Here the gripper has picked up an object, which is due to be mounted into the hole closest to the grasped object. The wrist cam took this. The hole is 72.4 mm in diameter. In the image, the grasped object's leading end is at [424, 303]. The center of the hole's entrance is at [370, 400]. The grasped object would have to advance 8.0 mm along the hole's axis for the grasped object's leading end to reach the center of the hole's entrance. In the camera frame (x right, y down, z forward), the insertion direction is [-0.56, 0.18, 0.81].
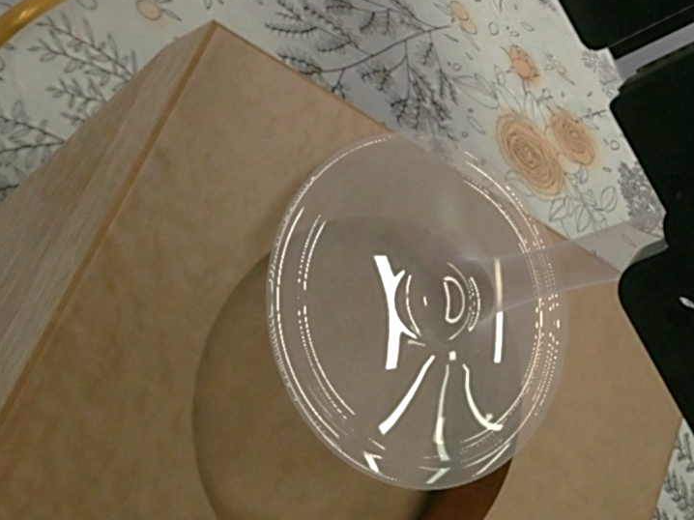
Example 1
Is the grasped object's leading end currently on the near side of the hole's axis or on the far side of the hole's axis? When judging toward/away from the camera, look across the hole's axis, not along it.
far side

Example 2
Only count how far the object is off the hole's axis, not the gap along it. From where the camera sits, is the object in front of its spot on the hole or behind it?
behind

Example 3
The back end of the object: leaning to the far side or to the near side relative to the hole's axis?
far side

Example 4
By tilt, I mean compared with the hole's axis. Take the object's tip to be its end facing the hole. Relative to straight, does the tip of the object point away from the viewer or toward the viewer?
toward

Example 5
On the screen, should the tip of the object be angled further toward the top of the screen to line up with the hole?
Yes

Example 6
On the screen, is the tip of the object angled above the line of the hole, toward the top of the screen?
No

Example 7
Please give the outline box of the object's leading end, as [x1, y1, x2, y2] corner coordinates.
[263, 134, 561, 489]

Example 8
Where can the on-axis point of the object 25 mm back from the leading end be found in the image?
[498, 284]

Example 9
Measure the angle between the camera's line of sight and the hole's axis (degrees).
28

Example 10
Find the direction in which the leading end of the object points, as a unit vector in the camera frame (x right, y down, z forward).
[-0.60, 0.29, 0.74]

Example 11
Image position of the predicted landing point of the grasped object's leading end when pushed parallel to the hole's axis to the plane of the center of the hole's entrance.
[405, 304]
